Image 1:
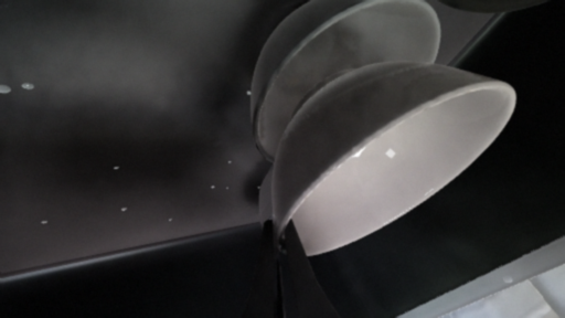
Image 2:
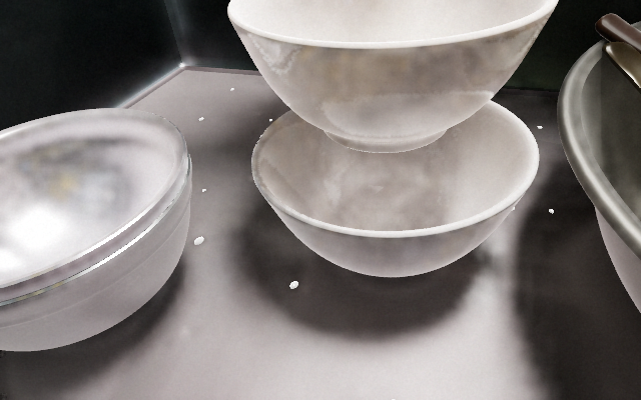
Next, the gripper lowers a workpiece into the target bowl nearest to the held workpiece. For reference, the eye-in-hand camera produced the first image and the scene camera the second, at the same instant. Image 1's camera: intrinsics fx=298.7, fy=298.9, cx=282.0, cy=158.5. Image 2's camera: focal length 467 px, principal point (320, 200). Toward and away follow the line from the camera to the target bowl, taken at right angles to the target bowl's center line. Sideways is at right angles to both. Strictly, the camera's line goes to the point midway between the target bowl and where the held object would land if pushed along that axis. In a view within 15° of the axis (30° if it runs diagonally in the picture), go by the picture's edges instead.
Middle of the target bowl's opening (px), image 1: (349, 101)
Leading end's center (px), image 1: (332, 110)
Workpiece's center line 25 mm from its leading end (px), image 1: (358, 144)
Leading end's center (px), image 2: (384, 121)
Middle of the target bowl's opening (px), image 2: (388, 141)
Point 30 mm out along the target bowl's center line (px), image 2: (387, 72)
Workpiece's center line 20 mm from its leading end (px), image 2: (384, 77)
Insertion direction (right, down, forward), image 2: [0.10, 0.79, 0.61]
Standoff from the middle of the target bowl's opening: 2.7 mm
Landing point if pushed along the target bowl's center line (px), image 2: (384, 126)
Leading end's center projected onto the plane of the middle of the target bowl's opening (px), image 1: (329, 107)
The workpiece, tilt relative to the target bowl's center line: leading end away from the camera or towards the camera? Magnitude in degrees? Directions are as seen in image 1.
1° away
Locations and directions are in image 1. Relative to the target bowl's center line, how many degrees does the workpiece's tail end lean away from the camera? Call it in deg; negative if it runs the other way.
-1
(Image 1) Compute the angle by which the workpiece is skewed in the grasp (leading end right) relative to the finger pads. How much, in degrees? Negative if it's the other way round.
-18
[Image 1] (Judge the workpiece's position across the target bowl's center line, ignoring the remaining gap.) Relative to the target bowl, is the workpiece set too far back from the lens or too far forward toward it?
Too far forward toward the lens, 7.8 mm.
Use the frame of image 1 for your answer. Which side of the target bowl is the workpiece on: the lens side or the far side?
the lens side
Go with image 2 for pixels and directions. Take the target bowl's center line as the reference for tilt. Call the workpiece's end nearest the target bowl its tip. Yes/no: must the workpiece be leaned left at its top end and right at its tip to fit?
yes
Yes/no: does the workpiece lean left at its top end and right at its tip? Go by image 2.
no
